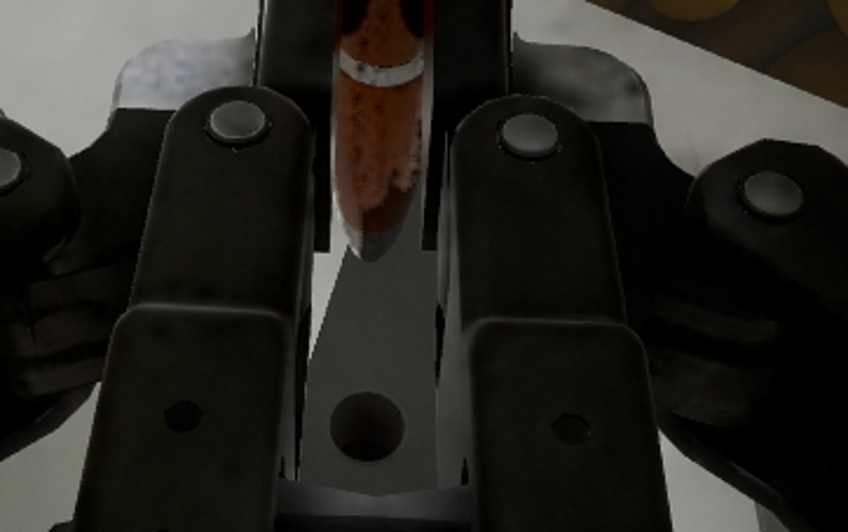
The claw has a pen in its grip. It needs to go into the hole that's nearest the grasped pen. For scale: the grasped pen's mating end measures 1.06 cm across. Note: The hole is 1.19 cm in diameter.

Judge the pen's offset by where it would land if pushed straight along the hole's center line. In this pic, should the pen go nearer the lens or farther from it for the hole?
Nearer

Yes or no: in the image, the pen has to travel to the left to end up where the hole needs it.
No

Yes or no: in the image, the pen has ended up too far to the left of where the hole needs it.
Yes

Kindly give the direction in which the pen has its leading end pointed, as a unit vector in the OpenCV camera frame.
[-0.02, 0.55, 0.83]

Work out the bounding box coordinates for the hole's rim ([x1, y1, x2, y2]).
[329, 392, 404, 461]

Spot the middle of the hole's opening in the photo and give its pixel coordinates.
(366, 426)

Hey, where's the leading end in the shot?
(369, 251)

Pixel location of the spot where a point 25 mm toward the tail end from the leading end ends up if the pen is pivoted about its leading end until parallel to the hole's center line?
(377, 147)

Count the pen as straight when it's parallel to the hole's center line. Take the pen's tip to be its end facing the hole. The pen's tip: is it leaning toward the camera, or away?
away

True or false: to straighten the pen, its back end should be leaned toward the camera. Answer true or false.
false

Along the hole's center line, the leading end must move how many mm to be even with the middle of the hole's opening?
35 mm

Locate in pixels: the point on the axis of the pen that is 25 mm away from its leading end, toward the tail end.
(376, 164)

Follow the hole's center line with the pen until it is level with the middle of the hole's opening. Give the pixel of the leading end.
(359, 370)
